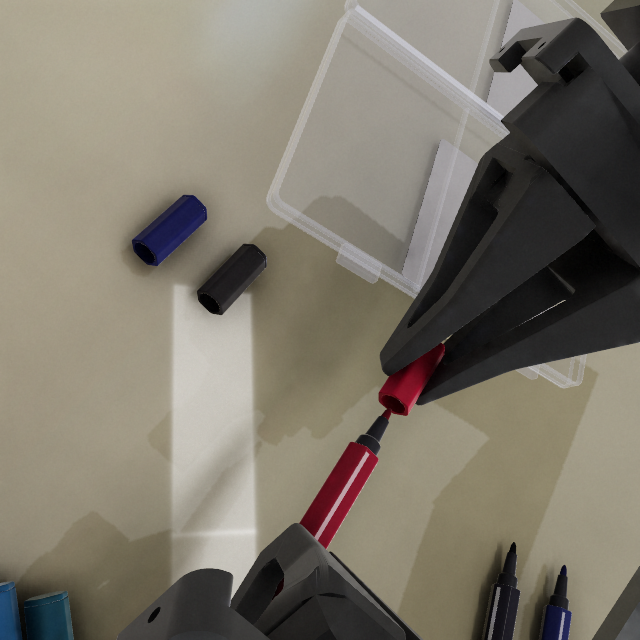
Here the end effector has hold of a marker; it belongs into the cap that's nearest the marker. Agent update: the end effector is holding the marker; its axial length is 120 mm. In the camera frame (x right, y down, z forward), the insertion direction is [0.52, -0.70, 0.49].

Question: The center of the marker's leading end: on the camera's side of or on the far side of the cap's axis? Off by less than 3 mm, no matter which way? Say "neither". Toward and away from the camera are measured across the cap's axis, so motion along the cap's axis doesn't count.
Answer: neither
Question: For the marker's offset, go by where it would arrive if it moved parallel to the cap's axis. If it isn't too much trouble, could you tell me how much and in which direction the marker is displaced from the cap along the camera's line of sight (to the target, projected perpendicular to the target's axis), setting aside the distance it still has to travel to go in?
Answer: 1.7 mm toward the camera
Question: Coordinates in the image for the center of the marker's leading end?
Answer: [390, 408]
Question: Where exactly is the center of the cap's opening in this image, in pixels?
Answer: [392, 404]
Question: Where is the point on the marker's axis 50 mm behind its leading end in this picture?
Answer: [306, 546]
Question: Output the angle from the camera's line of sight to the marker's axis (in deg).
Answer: 62°
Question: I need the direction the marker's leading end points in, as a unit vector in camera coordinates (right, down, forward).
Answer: [0.51, -0.69, 0.51]
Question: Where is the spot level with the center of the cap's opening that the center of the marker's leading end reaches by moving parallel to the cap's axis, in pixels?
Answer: [394, 402]
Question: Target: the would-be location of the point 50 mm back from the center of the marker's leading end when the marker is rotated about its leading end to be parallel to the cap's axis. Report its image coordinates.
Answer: [303, 546]
